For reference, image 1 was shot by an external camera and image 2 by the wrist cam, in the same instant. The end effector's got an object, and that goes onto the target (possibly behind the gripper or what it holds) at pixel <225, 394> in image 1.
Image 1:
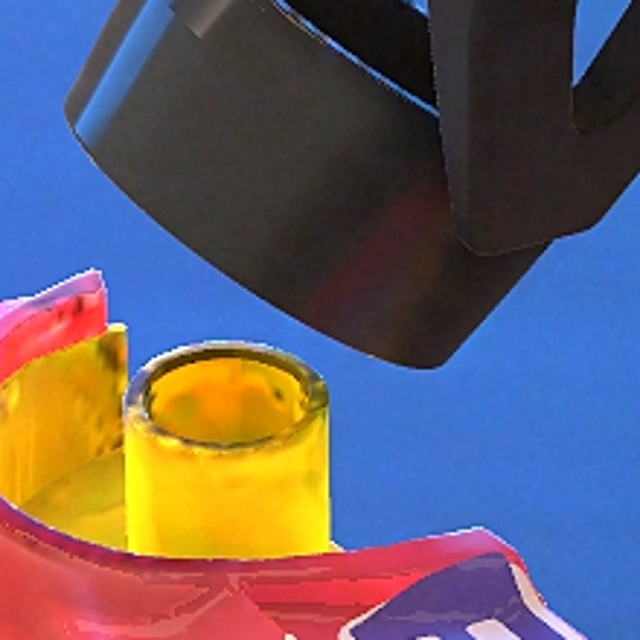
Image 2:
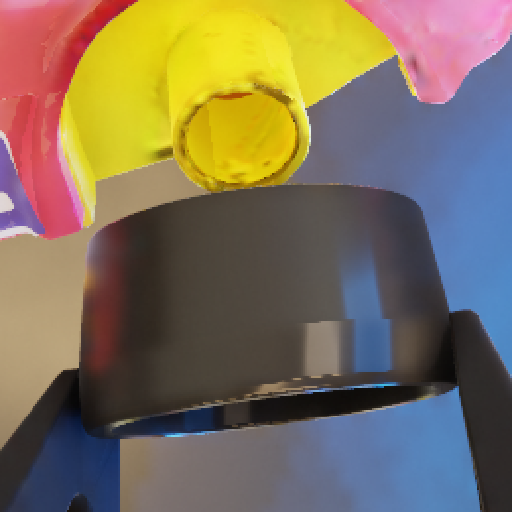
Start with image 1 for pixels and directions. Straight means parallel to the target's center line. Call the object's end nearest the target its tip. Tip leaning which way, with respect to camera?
Toward the camera.

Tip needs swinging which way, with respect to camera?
Away from the camera.

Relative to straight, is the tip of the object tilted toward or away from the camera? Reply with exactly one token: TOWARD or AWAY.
TOWARD

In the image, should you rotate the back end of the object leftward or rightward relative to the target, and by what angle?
Leftward, 35°

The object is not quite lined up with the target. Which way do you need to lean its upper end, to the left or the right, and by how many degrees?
To the left, 35°

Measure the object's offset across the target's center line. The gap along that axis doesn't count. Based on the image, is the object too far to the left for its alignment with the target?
No

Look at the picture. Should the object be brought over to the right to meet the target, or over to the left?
left

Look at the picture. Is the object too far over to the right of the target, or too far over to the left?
right

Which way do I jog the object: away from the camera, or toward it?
toward
